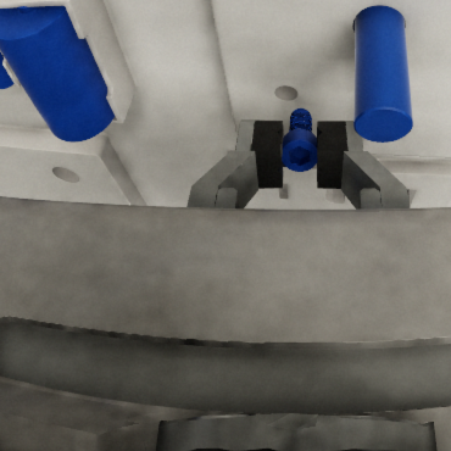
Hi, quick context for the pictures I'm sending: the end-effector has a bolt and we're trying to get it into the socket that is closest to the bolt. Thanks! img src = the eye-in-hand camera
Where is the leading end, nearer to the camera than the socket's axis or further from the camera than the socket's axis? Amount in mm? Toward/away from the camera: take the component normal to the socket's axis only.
Further, 3.8 mm

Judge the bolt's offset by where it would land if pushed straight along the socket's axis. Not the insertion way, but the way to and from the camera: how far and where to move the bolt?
3.8 mm closer to the camera

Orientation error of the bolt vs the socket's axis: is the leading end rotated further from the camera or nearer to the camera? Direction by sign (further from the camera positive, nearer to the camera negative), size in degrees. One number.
25.9

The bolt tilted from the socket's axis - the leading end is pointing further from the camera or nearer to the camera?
Further

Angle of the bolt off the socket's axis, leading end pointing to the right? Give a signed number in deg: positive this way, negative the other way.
-1.2

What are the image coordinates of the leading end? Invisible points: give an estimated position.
(300, 117)

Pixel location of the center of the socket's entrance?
(286, 93)

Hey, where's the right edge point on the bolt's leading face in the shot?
(311, 119)

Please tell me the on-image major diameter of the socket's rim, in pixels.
23 px

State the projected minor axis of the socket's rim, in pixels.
15 px

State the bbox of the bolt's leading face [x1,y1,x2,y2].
[290, 108, 311, 127]

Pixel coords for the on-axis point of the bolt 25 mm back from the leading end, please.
(299, 151)

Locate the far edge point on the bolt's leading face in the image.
(299, 127)

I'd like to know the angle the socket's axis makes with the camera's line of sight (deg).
50.5°

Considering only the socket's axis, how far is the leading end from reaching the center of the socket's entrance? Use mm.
7.9 mm

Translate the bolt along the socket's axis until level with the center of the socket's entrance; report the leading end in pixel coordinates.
(302, 101)

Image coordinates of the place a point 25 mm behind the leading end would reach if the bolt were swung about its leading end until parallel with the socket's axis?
(295, 174)

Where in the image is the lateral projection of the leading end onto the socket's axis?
(284, 109)
